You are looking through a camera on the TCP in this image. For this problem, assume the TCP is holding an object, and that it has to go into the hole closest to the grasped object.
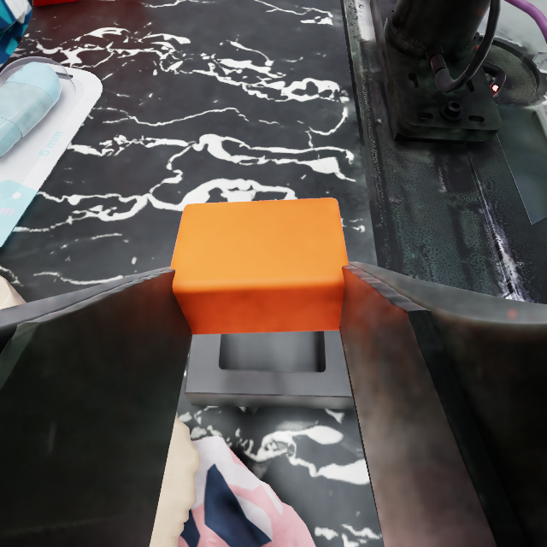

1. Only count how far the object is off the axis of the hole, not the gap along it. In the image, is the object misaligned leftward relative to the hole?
Yes
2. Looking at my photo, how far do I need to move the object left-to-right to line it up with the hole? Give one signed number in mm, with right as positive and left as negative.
+5 mm
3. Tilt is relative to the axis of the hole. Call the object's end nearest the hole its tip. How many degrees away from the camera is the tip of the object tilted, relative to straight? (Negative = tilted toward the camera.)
-11.0°
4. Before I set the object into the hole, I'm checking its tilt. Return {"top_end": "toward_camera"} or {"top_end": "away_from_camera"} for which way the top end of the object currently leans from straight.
{"top_end": "away_from_camera"}
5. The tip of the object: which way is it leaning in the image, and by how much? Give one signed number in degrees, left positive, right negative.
-7.5°
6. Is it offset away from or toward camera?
Toward
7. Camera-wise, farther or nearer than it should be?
Nearer
